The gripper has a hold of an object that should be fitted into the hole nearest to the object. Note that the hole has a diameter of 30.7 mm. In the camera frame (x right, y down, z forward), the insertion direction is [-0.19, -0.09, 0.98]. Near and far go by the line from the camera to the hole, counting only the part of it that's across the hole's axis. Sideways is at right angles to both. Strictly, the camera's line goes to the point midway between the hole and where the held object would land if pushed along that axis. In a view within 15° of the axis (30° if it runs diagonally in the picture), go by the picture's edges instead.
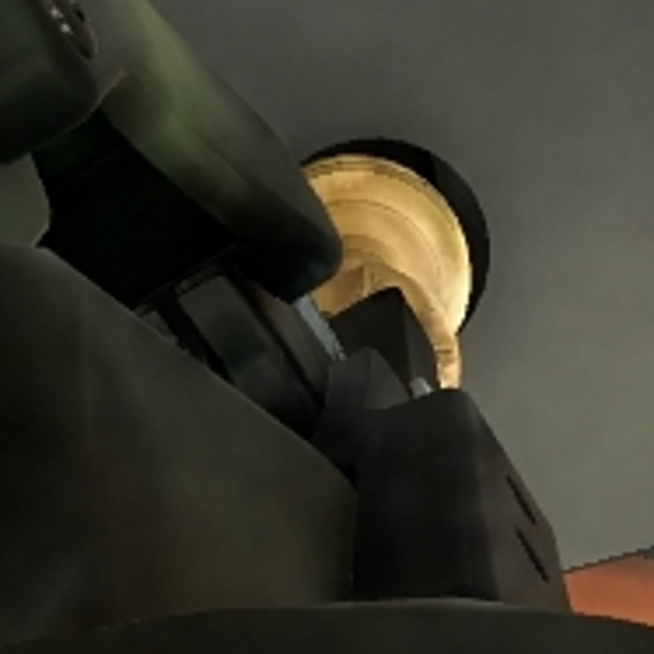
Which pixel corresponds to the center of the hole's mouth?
x=370, y=258
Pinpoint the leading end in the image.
x=353, y=267
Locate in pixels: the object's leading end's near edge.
x=296, y=167
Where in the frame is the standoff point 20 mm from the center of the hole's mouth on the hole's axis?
x=396, y=302
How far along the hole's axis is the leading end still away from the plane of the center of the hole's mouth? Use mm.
3.9 mm
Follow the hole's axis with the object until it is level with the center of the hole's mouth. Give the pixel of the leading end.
x=348, y=259
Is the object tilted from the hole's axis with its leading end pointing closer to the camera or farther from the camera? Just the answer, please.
Farther
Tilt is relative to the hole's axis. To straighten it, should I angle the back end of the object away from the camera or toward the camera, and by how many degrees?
Away from the camera, 5.8 degrees
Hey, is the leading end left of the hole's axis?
Yes
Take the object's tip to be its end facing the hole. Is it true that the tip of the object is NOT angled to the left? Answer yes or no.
yes
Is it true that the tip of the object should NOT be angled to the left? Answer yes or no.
no
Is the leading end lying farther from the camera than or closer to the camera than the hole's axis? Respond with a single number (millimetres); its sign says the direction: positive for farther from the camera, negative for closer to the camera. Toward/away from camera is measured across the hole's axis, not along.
-1.4
